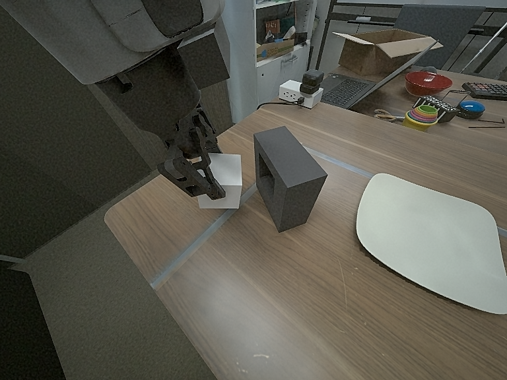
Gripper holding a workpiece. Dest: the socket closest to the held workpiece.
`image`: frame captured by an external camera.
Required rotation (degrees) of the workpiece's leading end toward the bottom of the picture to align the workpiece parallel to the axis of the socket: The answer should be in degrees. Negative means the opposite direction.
-18.8

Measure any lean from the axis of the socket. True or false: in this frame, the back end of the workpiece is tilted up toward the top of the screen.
True

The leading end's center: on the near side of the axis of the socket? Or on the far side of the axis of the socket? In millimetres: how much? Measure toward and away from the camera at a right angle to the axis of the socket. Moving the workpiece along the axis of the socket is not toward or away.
Unclear from this view: probably between 13 mm to the near side and 15 mm to the far side. A closer look or another angle would help.

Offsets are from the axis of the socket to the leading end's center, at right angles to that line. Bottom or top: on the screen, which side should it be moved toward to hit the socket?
bottom

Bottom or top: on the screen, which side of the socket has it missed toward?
top

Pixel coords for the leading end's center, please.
(239, 182)

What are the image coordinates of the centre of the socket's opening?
(266, 178)

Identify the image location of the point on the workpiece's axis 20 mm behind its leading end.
(227, 181)

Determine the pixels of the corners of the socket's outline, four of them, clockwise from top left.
(258, 151), (274, 179), (272, 203), (259, 177)

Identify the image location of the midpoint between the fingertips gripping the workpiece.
(220, 178)

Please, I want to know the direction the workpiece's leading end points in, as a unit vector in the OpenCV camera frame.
[0.99, 0.03, 0.17]

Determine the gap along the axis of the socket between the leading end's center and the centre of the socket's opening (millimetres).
46 mm

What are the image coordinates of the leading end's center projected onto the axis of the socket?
(240, 186)

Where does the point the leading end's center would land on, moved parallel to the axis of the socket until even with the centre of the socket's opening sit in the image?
(264, 174)
